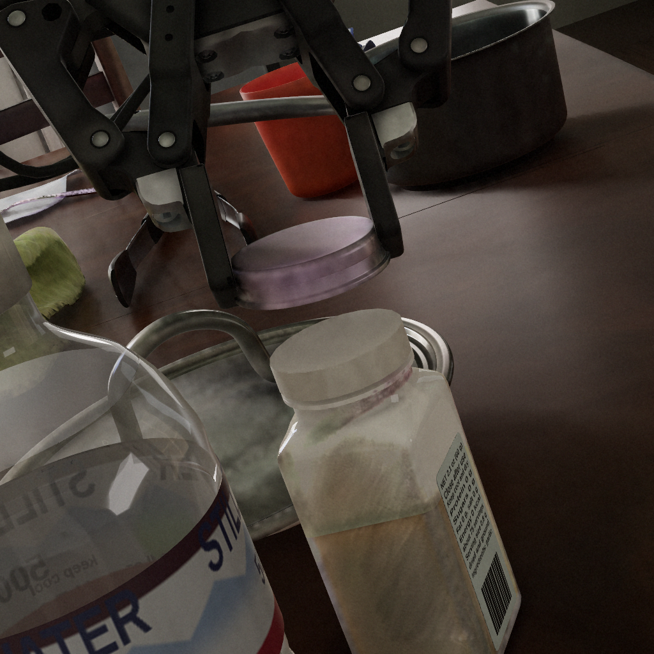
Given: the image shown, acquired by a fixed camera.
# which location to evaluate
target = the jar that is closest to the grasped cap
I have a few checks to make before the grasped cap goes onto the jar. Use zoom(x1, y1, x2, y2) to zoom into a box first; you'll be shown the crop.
zoom(170, 190, 410, 430)
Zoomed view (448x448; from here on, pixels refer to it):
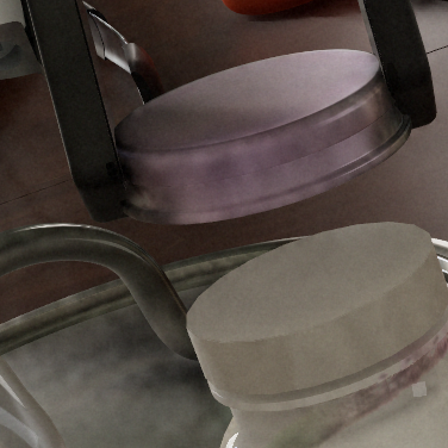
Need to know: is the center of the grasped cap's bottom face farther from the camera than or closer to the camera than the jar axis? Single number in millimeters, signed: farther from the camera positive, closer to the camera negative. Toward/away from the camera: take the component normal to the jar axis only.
+4.4
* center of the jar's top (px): [308, 279]
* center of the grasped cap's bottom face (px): [266, 166]
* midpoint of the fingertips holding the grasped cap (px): [265, 166]
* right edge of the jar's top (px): [431, 235]
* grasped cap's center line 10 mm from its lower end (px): [247, 103]
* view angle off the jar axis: 70 degrees
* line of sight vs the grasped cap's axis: 73 degrees
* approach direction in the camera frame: [0.32, 0.89, 0.33]
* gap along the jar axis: 17.4 mm
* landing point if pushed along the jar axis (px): [304, 270]
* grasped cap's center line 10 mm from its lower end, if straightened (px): [244, 104]
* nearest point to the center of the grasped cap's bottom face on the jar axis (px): [270, 174]
